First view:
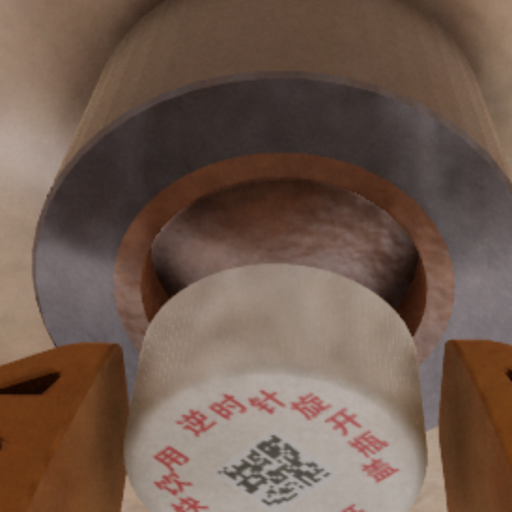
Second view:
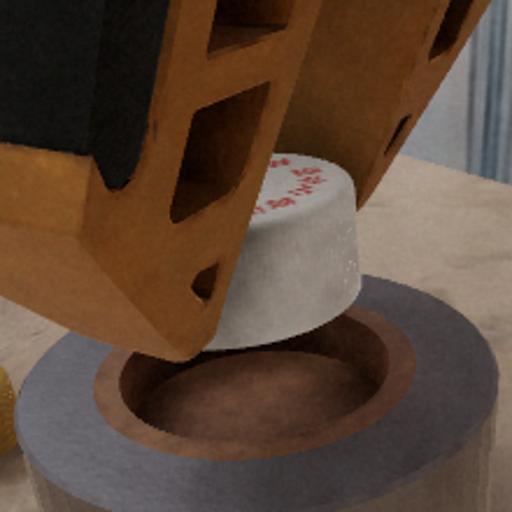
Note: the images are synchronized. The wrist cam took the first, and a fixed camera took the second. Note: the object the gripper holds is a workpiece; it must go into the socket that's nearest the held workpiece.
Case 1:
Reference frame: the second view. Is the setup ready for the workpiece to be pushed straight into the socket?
Yes. It's lined up and straight, so slide it straight in.
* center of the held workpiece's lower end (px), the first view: (279, 368)
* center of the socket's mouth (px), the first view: (283, 295)
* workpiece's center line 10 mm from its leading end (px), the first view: (275, 447)
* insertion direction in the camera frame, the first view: [0.02, -0.44, 0.90]
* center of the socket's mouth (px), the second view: (253, 363)
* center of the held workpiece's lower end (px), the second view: (236, 291)
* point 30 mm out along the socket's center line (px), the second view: (226, 123)
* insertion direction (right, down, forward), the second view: [0.09, 0.84, 0.53]
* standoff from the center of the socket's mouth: 9.7 mm
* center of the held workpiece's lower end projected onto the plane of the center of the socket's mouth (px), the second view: (244, 360)
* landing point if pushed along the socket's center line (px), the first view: (281, 305)
